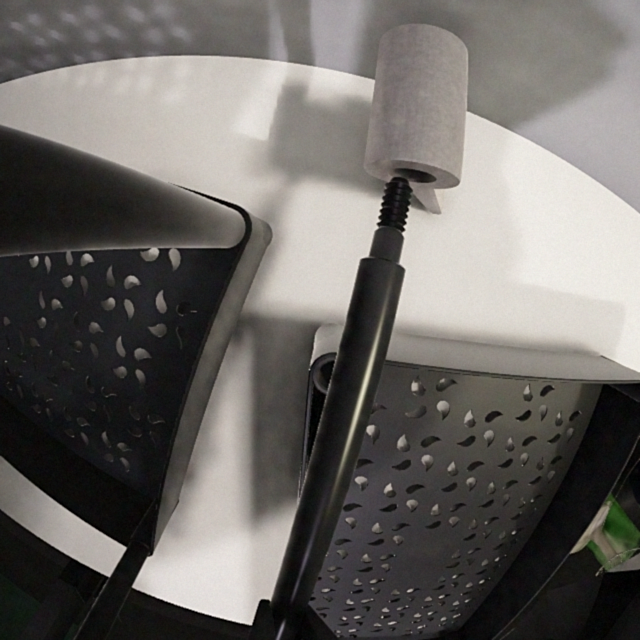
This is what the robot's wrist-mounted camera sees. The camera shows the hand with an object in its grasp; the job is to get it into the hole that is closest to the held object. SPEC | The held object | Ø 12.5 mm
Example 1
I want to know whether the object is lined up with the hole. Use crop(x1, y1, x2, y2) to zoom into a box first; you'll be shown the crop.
crop(300, 110, 490, 300)
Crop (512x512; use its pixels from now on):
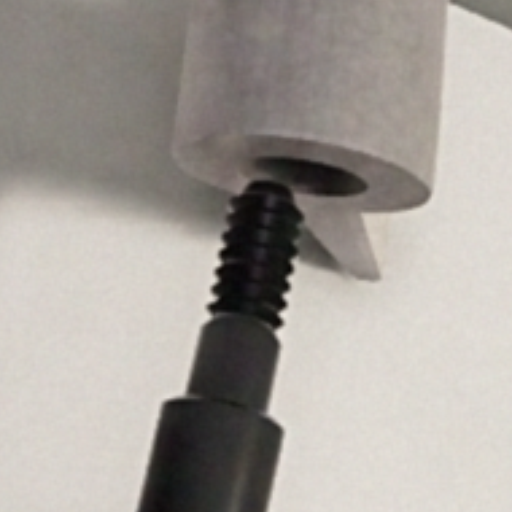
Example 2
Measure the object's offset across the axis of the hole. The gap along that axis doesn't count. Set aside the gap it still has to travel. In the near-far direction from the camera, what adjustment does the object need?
Move it farther from the camera.
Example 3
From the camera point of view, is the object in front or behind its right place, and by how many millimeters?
In front, 2 mm
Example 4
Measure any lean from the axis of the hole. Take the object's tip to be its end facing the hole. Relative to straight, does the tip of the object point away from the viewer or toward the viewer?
away
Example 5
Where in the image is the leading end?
[269, 192]
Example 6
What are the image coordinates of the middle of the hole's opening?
[302, 177]
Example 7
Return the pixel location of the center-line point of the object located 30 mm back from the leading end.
[213, 462]
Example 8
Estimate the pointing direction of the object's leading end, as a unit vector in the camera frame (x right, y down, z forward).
[0.24, -0.97, 0.02]
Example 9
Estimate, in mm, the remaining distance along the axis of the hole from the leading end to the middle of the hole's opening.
3 mm
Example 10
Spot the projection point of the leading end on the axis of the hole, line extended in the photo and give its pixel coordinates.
[299, 201]
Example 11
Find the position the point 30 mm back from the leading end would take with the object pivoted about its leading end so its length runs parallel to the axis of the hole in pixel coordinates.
[228, 469]
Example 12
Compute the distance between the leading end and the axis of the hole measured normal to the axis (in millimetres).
4 mm
